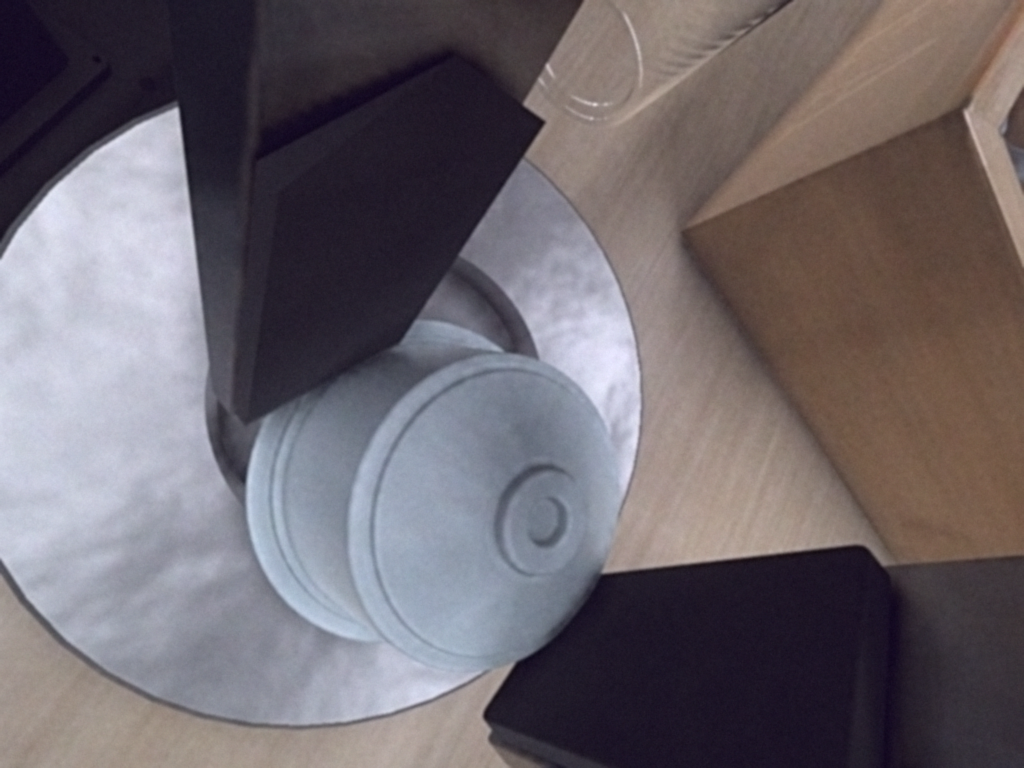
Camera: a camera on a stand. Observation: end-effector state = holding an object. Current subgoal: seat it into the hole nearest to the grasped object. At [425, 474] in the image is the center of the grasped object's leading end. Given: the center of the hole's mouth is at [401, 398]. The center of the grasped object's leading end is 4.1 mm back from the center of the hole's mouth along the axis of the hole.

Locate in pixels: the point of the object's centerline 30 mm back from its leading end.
[517, 510]
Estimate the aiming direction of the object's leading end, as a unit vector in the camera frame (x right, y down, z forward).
[-0.53, 0.04, 0.85]
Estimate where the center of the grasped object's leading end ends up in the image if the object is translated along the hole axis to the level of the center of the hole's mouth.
[420, 471]
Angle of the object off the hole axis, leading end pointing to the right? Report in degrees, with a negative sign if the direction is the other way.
-7
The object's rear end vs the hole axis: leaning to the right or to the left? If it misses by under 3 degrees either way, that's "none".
right
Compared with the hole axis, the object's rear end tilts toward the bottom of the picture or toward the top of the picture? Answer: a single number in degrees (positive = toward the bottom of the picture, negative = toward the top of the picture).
-1
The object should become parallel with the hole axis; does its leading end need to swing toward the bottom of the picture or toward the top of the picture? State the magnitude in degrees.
up, 1 degree
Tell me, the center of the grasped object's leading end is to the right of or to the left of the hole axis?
right
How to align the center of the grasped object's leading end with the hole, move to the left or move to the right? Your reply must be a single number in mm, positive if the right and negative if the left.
-3.6
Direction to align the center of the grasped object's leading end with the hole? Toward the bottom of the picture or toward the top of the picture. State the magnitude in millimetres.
up, 13.4 mm
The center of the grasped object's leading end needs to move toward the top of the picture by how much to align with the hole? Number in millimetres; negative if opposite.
13.4
